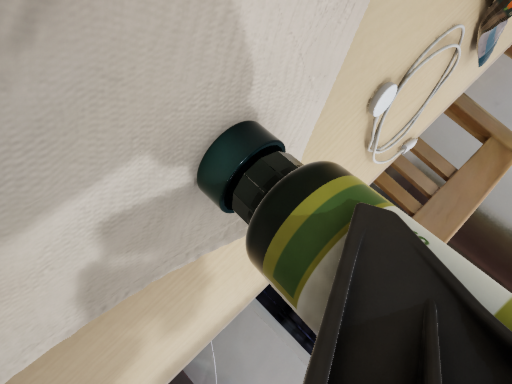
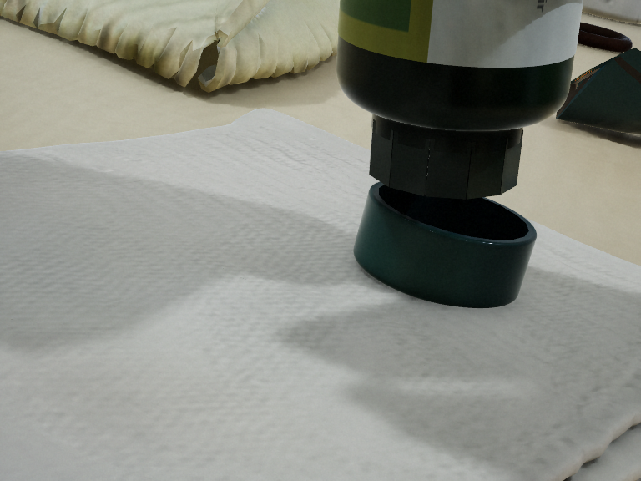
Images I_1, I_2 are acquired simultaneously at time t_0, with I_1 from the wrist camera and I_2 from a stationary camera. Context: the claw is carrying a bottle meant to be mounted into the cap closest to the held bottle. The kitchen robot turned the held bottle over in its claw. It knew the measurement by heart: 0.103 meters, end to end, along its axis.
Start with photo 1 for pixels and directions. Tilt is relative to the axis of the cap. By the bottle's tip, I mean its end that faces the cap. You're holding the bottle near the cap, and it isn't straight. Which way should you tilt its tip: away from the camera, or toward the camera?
toward

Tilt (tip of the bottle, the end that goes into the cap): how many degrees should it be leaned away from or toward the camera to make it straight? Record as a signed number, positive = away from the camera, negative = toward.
-10°

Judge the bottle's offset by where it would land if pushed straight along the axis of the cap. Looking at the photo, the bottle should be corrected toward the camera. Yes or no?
No

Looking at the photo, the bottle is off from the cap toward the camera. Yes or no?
Yes
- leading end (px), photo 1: (264, 185)
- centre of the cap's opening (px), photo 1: (254, 178)
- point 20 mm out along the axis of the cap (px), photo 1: (288, 208)
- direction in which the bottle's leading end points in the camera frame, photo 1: [-0.62, -0.57, 0.54]
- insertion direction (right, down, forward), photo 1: [-0.69, -0.62, 0.38]
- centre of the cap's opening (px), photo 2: (453, 210)
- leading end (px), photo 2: (441, 173)
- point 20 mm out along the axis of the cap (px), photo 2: (477, 125)
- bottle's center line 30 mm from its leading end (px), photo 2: (455, 39)
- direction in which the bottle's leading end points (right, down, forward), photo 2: [-0.06, 0.93, 0.36]
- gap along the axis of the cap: 7.6 mm
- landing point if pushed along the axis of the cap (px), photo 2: (433, 205)
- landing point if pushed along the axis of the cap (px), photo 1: (251, 174)

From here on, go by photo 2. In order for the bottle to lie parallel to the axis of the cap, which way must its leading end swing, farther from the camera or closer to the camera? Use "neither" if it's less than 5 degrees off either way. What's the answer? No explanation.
neither

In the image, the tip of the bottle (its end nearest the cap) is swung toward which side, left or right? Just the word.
right
